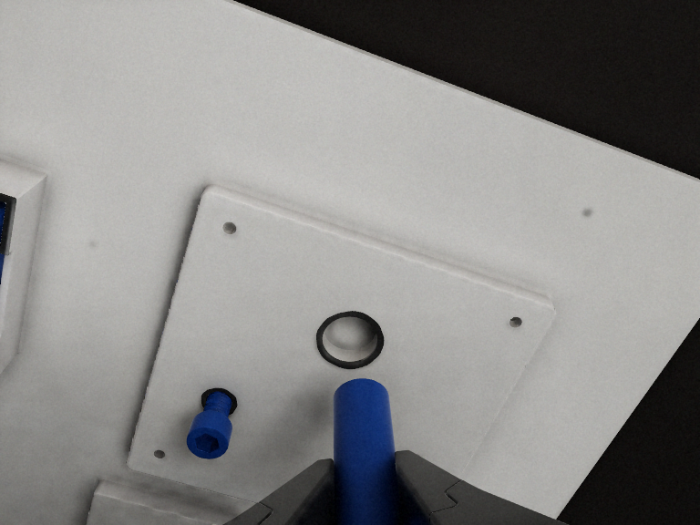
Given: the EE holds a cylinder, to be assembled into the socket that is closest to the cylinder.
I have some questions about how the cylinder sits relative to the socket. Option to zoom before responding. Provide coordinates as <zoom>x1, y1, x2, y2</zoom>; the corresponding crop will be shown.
<zoom>200, 225, 500, 525</zoom>
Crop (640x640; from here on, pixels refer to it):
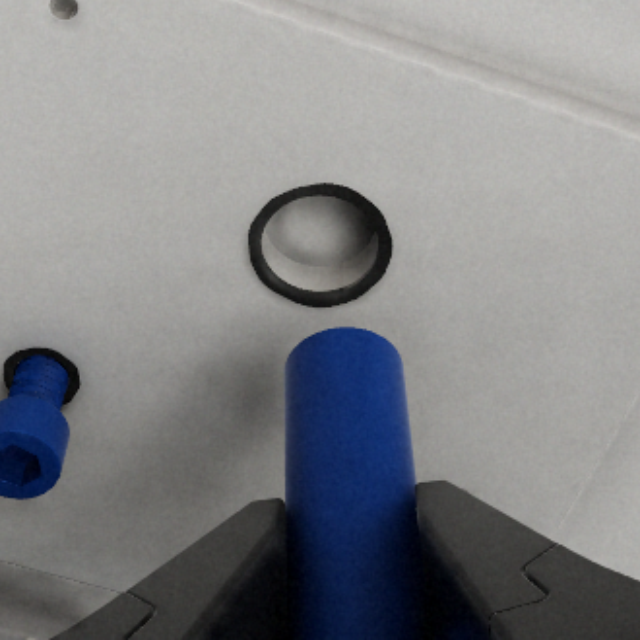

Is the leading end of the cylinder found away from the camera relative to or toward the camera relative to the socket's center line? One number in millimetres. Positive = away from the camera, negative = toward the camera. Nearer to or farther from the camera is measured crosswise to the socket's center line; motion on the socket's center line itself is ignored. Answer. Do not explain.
6.7

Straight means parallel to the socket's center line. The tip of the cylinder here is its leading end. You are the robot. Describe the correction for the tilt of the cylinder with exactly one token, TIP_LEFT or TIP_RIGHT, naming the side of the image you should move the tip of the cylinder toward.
TIP_RIGHT

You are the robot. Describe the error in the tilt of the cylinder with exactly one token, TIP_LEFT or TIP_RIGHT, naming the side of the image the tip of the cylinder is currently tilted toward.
TIP_LEFT

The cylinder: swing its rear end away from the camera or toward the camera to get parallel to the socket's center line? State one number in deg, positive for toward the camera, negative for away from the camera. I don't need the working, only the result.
5

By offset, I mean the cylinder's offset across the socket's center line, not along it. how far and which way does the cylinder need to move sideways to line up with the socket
3.3 mm left

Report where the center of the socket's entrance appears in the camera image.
[319, 246]

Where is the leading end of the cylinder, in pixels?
[343, 369]

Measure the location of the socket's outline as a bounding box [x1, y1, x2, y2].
[261, 195, 378, 294]

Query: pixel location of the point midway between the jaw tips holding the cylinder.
[365, 515]

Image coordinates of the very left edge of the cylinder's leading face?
[283, 371]

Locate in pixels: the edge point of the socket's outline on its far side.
[320, 294]

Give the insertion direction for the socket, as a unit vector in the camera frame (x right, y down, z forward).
[0.01, -0.45, 0.89]

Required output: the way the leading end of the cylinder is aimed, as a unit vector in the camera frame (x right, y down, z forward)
[-0.03, -0.53, 0.85]

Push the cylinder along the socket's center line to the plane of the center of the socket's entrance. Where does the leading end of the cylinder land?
[342, 284]
